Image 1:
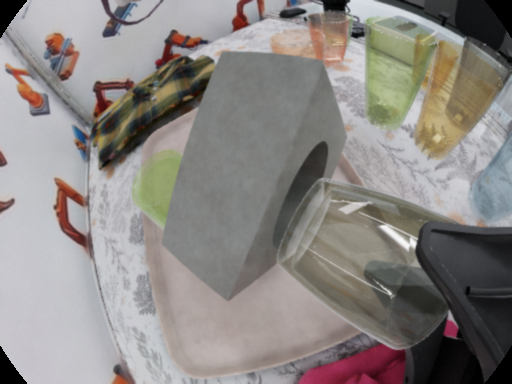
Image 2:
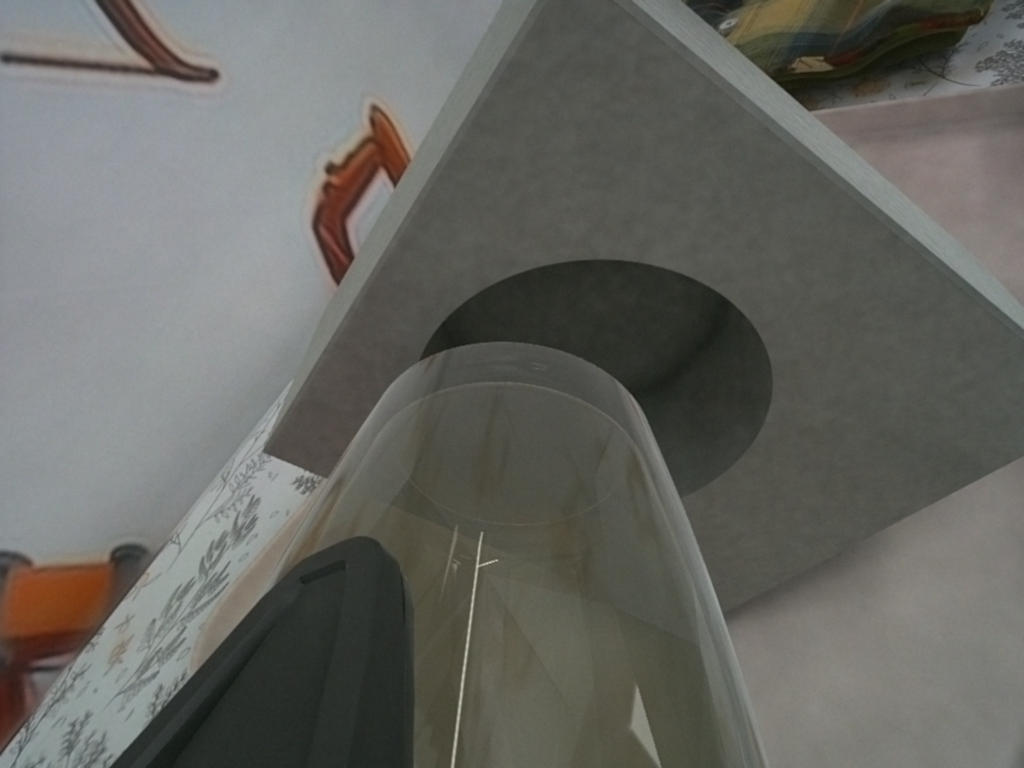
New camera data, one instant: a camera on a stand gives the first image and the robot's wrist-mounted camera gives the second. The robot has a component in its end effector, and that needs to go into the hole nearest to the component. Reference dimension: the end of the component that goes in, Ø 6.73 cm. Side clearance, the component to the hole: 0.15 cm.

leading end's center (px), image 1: (302, 222)
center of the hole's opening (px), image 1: (304, 197)
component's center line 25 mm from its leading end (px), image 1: (342, 242)
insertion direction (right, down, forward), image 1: [-0.81, -0.41, 0.43]
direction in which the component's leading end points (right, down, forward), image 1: [-0.80, -0.40, 0.45]
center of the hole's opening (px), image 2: (588, 412)
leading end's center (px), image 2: (510, 448)
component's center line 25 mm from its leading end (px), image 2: (500, 558)
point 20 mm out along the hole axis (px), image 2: (593, 491)
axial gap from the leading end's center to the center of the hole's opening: 0.73 cm
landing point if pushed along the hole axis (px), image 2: (512, 421)
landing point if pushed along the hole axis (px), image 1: (291, 216)
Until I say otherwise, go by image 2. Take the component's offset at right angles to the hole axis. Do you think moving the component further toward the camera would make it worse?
No
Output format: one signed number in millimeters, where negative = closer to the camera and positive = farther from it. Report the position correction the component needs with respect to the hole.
-2.9
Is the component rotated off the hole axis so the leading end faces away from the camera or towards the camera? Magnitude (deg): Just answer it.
1 deg away
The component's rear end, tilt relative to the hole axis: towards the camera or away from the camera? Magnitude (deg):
1 deg towards
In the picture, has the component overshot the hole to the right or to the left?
It has overshot to the left.
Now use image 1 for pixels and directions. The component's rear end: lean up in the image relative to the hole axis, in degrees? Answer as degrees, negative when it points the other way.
0
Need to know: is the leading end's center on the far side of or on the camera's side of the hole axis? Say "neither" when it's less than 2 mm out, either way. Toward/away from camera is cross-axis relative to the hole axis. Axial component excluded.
camera's side
